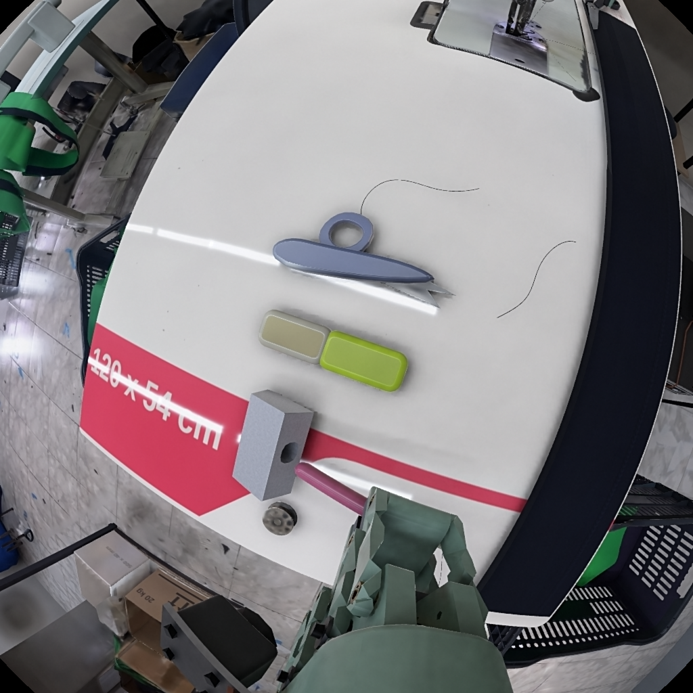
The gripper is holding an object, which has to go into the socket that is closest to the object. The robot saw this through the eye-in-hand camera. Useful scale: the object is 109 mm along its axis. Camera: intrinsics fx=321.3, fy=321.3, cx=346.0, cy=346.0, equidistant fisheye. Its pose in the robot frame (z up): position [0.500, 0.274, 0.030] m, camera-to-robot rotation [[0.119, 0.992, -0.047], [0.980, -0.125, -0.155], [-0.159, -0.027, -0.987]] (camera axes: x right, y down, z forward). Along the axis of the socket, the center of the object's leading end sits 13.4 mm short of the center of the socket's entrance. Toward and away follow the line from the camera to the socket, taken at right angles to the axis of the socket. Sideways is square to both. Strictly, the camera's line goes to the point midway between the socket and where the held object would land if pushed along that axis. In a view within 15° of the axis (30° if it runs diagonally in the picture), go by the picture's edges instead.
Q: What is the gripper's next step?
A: Tilt the object's back end 8° toward the camera, pivoting on its leading end. Move the object 4.3 mm up in the image and 4.6 mm away from the camera. Then guide it straight in.
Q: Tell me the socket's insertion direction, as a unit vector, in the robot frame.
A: [-0.37, -0.82, -0.43]
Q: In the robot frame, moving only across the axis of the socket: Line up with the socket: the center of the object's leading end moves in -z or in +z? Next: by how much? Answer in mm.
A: -z, 5.5 mm
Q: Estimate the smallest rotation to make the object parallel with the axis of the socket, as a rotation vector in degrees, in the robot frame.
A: [6, -4, 3]
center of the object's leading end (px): (297, 465)
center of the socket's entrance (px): (289, 452)
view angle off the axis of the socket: 54°
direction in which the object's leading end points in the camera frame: [-0.82, -0.33, 0.46]
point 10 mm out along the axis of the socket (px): (300, 459)
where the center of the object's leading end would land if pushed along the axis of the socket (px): (282, 455)
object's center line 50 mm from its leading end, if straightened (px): (363, 506)
